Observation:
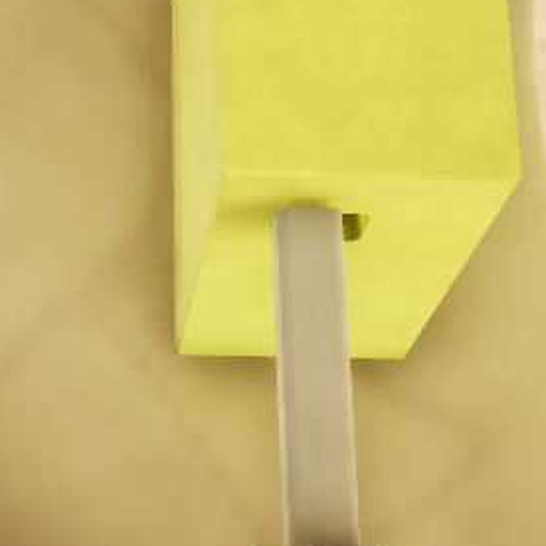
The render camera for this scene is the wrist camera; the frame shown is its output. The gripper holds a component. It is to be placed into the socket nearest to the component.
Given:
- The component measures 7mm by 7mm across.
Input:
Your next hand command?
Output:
Move the component 2.7 mm to the right and 5.3 mm further from the camera. Then push it straight in.
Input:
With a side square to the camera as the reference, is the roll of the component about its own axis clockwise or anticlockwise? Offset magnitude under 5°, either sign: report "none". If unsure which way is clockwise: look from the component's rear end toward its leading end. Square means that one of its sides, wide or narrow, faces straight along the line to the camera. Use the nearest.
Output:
Clockwise
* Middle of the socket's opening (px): (331,227)
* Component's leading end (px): (306,221)
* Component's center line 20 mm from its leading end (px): (314,396)
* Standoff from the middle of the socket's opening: 1.5 mm
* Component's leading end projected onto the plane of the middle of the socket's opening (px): (305,209)
